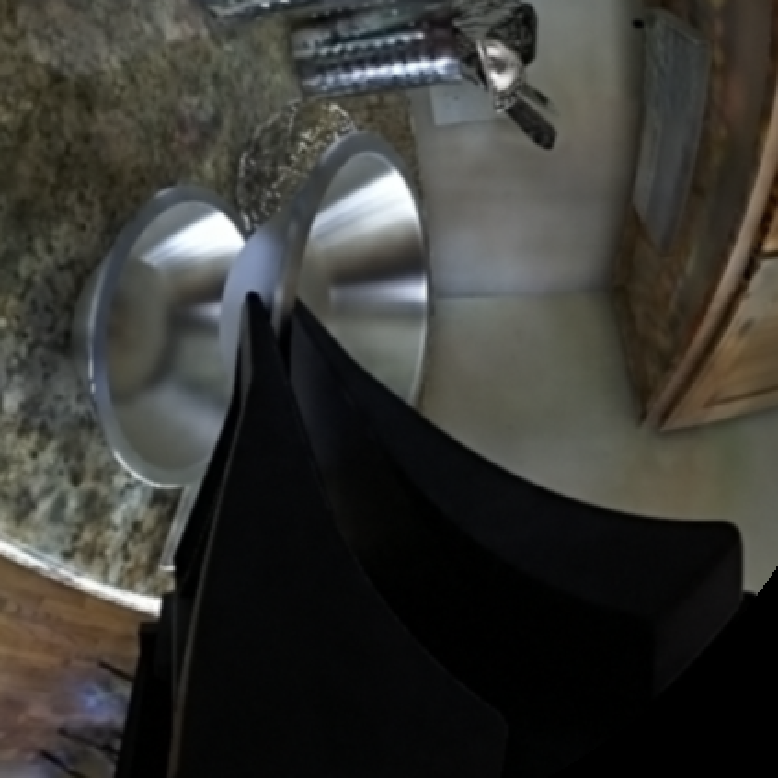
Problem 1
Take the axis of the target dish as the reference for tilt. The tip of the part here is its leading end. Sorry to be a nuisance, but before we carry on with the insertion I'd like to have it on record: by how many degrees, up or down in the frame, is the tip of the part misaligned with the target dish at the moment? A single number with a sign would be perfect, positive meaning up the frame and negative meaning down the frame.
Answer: +3.6°
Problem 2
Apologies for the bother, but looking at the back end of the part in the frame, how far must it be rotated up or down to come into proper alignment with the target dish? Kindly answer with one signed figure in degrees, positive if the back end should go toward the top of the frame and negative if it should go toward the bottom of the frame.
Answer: +3.6°
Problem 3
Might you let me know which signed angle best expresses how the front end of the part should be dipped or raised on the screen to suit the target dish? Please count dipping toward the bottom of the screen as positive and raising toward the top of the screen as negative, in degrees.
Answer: +3.6°
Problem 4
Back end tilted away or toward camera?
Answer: toward
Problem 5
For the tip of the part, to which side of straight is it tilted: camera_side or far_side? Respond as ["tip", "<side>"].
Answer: ["tip", "far_side"]
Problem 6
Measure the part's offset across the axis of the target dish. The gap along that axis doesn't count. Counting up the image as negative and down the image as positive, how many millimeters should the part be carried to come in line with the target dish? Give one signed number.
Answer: +12.5 mm
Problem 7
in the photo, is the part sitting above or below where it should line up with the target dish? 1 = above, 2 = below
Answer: 1
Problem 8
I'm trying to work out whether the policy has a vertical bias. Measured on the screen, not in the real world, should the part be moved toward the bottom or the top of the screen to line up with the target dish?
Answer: Bottom
